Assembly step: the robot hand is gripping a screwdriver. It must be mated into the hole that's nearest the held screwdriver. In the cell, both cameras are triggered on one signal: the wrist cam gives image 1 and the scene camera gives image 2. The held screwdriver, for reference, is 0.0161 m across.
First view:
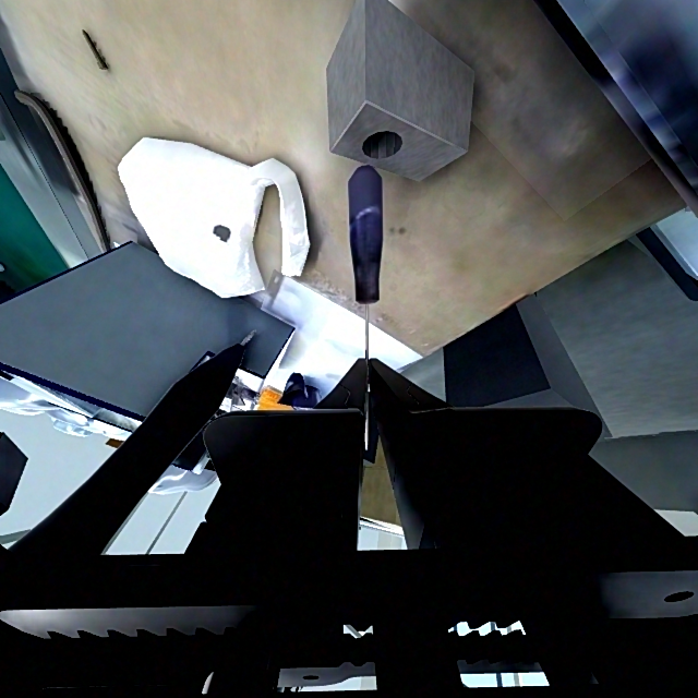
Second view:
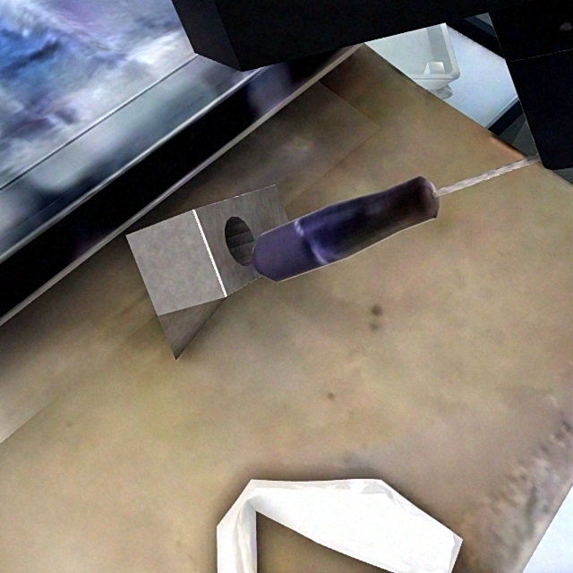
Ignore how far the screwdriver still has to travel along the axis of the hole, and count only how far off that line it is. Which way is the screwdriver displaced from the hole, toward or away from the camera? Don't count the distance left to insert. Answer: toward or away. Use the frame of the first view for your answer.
away
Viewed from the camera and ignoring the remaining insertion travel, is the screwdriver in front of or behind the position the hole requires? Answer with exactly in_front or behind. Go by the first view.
behind
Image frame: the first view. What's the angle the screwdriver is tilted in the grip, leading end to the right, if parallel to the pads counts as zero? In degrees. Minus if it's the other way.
-1.1
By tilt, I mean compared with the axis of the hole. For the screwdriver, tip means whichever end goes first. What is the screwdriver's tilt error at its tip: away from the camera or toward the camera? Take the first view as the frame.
The tip is off by 4.2° away from the camera.
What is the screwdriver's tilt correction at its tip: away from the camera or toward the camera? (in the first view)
The tip needs 4.2° toward the camera.
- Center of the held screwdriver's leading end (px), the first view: [365, 172]
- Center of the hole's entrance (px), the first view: [382, 146]
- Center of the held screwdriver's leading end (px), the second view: [261, 261]
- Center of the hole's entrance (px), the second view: [240, 241]
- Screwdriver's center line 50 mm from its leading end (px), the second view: [407, 205]
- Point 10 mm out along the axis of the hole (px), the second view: [266, 232]
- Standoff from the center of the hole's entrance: 7 mm
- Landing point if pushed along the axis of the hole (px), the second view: [244, 266]
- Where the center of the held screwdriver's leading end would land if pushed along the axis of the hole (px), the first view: [364, 154]
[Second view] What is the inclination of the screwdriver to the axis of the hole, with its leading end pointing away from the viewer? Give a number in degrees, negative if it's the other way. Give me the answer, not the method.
+2.4
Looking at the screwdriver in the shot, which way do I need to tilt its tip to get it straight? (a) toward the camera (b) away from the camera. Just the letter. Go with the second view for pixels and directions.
a
